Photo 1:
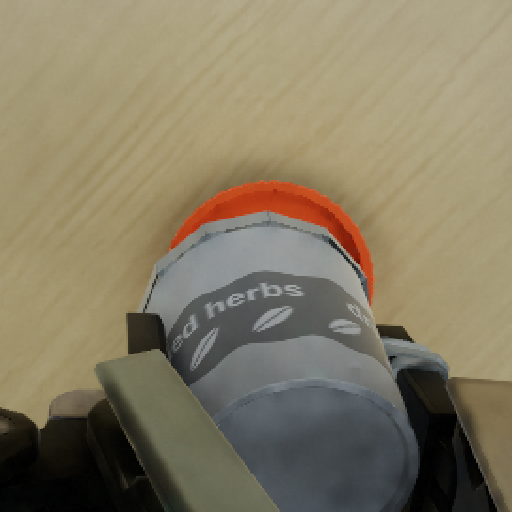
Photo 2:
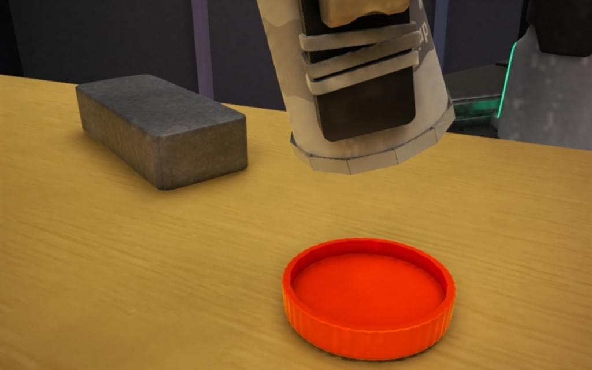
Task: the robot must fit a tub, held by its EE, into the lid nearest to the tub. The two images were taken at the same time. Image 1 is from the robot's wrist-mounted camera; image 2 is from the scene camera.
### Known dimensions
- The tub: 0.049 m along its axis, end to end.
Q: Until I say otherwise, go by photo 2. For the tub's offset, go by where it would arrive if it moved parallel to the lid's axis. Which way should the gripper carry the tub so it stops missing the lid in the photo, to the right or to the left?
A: It should carry it to the right.
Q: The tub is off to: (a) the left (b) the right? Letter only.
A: a
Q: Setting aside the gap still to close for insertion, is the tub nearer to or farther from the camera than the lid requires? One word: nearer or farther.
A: farther
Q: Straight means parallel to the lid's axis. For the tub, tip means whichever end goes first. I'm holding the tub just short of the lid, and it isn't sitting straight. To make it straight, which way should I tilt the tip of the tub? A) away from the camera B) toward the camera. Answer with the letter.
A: B
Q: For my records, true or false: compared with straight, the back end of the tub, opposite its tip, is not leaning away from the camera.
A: True
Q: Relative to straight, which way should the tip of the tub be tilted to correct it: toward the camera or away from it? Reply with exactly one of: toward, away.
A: toward
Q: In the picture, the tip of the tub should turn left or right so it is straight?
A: left
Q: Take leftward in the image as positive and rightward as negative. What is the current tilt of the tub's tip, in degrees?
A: -15.2°
